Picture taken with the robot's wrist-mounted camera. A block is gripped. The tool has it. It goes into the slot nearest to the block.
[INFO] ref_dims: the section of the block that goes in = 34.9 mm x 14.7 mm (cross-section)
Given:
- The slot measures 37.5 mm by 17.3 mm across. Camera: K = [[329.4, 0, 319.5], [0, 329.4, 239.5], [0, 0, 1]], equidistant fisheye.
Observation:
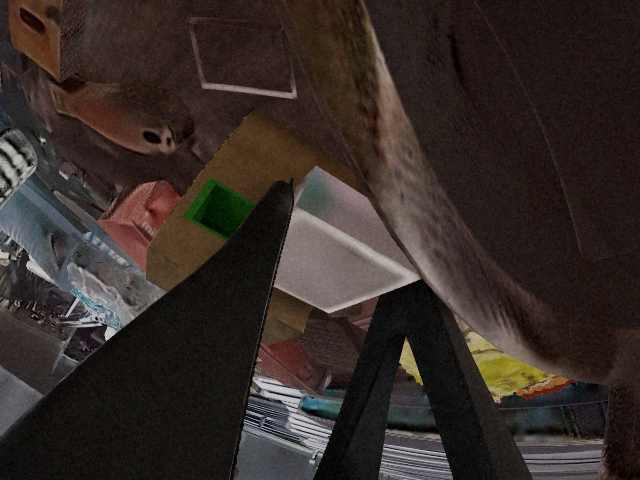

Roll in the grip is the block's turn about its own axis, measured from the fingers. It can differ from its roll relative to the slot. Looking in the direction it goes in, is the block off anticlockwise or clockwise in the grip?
clockwise
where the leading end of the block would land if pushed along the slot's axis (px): [283, 281]
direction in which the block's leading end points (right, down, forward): [-0.49, 0.36, 0.79]
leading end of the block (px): [290, 275]
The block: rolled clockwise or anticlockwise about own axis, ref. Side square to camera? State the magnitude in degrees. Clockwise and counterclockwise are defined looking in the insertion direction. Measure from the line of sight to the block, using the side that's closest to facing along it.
30 degrees anticlockwise
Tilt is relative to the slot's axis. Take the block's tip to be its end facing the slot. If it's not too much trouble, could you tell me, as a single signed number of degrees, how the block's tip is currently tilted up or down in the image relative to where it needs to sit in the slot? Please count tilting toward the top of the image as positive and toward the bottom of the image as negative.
+2°
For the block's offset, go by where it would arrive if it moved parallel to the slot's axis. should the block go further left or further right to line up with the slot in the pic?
further left
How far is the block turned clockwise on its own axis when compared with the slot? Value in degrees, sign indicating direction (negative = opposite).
1
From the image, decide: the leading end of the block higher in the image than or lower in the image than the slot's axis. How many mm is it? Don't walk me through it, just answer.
17 mm lower
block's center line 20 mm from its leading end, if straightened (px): [319, 254]
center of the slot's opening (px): [249, 227]
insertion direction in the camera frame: [-0.48, 0.39, 0.79]
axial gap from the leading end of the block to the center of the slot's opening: 6 mm
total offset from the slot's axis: 23 mm
